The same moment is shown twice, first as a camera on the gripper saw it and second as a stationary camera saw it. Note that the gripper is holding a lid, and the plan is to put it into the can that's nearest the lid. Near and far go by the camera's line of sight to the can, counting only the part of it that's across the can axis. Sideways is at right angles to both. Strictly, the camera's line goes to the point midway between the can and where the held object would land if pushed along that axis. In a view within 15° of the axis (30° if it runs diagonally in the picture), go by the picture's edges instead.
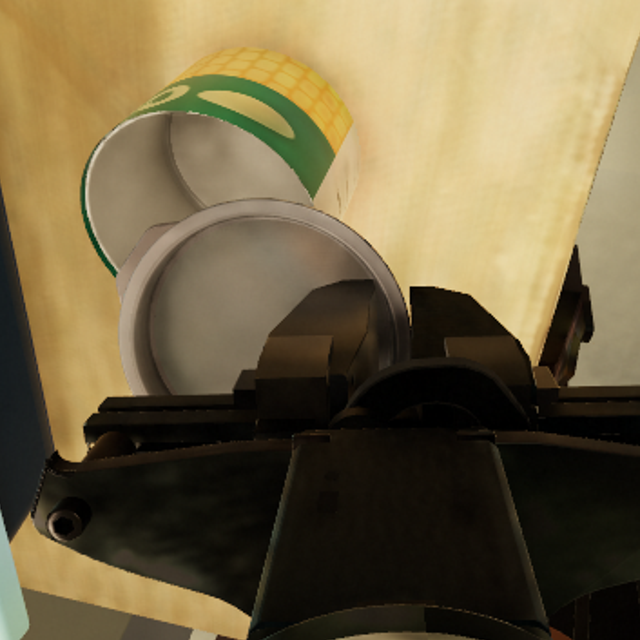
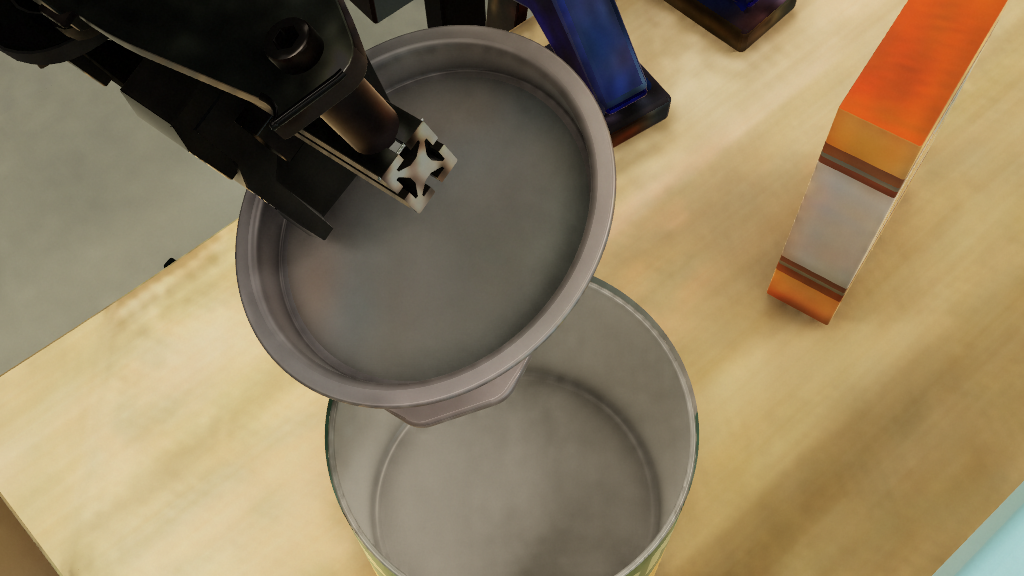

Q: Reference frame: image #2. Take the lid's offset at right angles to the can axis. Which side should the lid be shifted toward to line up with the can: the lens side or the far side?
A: the lens side
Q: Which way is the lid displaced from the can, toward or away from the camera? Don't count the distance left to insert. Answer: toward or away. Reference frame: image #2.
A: away
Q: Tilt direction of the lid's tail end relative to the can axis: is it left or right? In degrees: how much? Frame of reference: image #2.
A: Left, 19°
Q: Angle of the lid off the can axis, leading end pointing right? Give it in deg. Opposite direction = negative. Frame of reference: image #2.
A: 19
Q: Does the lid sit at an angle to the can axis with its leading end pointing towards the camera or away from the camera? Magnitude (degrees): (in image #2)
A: Away, 6°
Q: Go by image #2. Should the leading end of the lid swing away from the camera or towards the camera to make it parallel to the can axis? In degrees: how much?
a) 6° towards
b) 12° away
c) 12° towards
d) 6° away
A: a
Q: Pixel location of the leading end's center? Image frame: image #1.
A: (271, 332)
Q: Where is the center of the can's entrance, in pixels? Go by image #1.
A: (202, 227)
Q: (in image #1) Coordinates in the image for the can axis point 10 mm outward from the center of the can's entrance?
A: (187, 247)
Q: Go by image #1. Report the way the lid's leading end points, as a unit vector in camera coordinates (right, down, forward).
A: [0.04, -0.25, 0.97]
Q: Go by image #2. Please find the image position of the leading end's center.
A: (435, 226)
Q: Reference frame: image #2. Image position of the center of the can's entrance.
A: (511, 425)
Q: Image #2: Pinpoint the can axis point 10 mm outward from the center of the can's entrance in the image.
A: (510, 403)
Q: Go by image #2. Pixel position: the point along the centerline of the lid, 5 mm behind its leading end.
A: (423, 214)
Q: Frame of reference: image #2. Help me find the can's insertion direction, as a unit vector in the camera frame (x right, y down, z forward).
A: [0.02, 0.47, 0.88]
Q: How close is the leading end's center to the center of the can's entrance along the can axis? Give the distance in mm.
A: 26.4 mm
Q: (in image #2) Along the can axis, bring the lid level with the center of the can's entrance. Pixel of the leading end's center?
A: (446, 299)
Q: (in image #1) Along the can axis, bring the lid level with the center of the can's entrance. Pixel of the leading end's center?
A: (300, 269)
